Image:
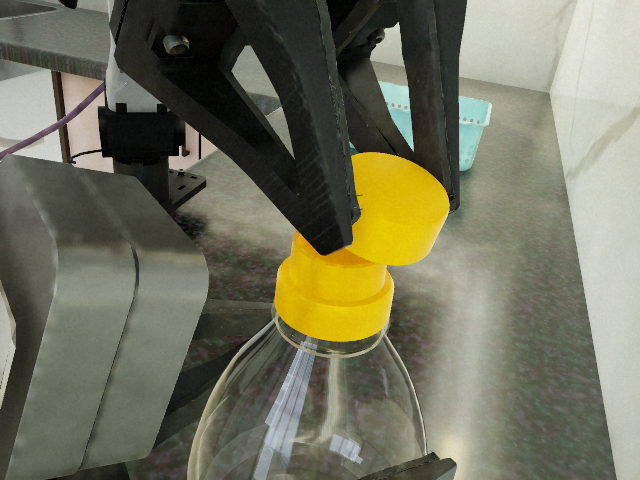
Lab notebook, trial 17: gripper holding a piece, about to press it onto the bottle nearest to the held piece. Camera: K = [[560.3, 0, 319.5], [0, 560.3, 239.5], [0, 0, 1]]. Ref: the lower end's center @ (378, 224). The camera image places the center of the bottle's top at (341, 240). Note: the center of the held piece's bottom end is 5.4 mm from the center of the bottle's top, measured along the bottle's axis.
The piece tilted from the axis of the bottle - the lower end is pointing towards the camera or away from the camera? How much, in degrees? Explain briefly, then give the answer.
Lower end at (378, 224)
10 mm back along its center line: (390, 194)
If it were straight, that would be at (384, 188)
The difference has a component of 3.1 px towards the camera
At about 1.66 px/mm, that's 3.1 / 1.66 = 1.9 mm
Its back end leans asin(1.9 / 10) = 11° that way, so its lower end points away from the camera
=> Away, 11 degrees
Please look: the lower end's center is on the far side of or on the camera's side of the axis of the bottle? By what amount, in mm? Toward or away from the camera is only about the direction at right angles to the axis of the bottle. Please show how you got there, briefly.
Lower end at (378, 224), bottle at (341, 240)
Gap along the axis ≈ 5.4 mm
Pushed straight on, it lands at (374, 243)
Its miss has a component of 2.7 px away from the camera
Scale that way ≈ 1.89 px/mm
Offset = 2.7 / 1.89 = 1.4 mm
=> Far side, 1.4 mm
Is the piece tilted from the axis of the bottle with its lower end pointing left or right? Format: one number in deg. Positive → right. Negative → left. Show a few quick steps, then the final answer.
Lower end at (378, 224)
10 mm back along its center line: (390, 194)
If it were straight, that would be at (384, 188)
The difference has a component of 6.6 px right
At about 4.13 px/mm, that's 6.6 / 4.13 = 1.6 mm
Its back end leans asin(1.6 / 10) = 9° that way, so its lower end points left
=> -9
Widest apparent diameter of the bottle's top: 97 px
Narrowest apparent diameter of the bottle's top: 48 px
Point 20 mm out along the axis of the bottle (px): (351, 168)
